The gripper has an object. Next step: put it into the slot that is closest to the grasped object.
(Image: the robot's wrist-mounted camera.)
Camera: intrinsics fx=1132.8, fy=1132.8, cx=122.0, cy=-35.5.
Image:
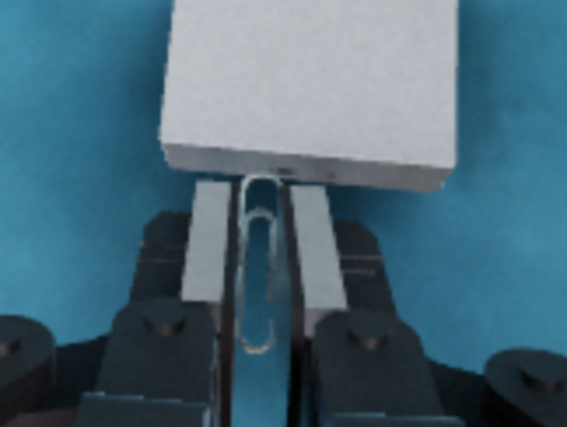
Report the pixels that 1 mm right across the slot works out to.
6.1
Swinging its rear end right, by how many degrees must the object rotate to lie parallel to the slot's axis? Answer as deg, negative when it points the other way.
0
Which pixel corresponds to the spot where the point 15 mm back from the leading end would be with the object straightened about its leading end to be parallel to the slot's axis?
(256, 265)
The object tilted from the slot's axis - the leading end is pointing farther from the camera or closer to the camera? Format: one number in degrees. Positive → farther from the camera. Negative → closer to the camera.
-3
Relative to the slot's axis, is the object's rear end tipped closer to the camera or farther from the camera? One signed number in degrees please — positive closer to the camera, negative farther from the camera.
-3
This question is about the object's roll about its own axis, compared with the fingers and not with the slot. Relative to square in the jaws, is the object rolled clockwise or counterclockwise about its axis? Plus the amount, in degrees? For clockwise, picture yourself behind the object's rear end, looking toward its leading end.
Unclear from this view: somewhere between 24° clockwise and 12° counterclockwise. I'd look again from closer, or from another side.
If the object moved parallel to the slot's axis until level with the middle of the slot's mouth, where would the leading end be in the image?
(264, 162)
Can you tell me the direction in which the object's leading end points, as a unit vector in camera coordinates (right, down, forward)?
[0.11, -0.94, 0.33]
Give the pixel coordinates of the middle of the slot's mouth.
(302, 173)
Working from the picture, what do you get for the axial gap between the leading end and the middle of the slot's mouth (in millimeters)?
1
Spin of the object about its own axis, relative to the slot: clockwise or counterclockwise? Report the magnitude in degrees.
Hard to tell from this view: somewhere between 9° clockwise and 26° counterclockwise. A closer look or another angle would help.
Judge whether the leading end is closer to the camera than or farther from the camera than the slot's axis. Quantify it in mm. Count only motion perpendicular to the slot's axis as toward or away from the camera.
Hard to tell from this view: somewhere between 14 mm closer and 3 mm closer. I'd look again from closer, or from another side.
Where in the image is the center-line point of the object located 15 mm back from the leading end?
(257, 266)
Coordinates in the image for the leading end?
(263, 171)
